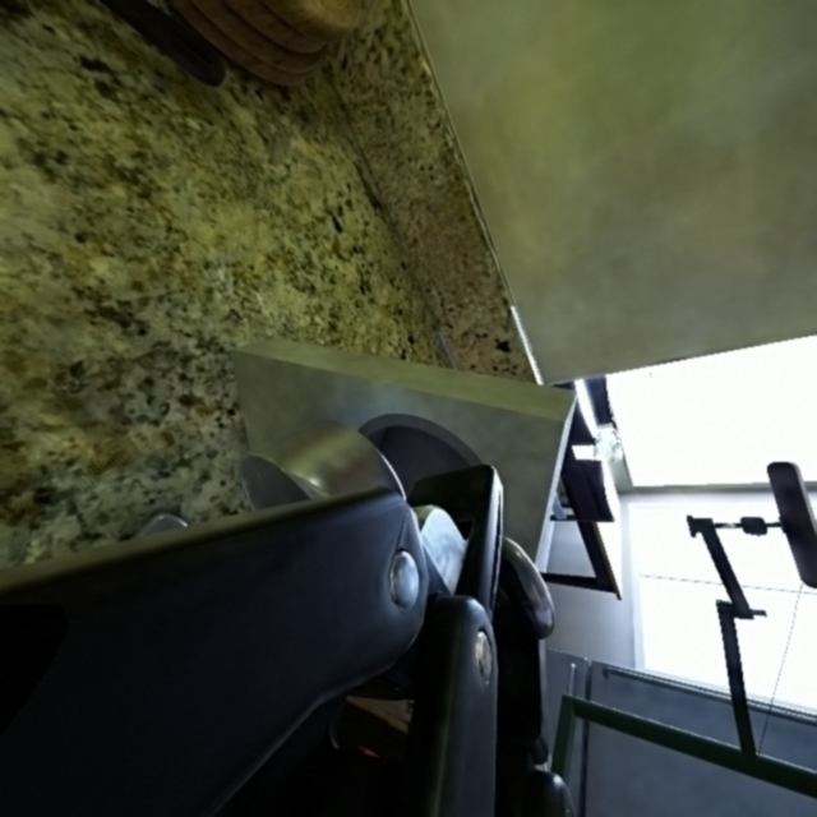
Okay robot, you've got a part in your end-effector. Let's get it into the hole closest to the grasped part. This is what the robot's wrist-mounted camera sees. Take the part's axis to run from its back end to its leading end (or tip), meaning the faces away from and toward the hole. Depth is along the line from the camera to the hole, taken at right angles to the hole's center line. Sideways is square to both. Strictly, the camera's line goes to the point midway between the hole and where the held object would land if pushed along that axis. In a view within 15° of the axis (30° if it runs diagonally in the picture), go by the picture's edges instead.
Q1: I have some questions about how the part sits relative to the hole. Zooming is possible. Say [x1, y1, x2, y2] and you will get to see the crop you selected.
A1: [240, 310, 590, 660]
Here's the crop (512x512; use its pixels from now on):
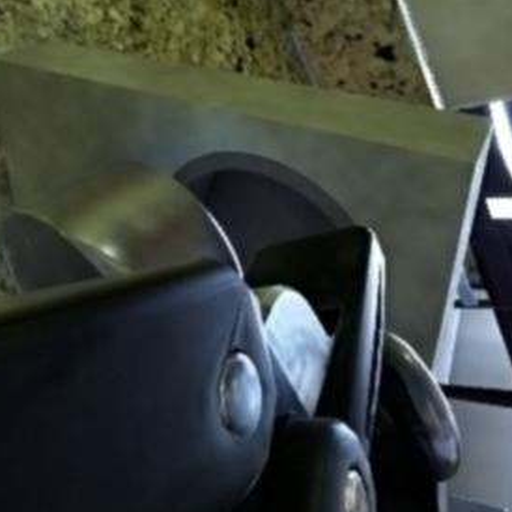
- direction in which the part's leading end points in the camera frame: [0.59, -0.45, 0.67]
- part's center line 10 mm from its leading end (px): (144, 265)

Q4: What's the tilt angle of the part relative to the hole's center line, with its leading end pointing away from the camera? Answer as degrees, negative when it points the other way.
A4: -10

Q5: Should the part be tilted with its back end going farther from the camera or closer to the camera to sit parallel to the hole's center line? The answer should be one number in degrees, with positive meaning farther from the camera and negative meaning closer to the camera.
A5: -10
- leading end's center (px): (167, 246)
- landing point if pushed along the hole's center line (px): (185, 232)

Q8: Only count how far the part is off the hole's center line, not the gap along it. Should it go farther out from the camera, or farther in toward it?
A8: Farther in toward the camera, 12.9 mm.

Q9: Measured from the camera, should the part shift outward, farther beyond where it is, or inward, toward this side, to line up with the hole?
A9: Inward
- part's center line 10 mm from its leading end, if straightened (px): (145, 263)

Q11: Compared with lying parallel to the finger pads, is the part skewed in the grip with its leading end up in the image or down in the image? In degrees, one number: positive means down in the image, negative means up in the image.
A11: 0
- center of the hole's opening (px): (256, 273)
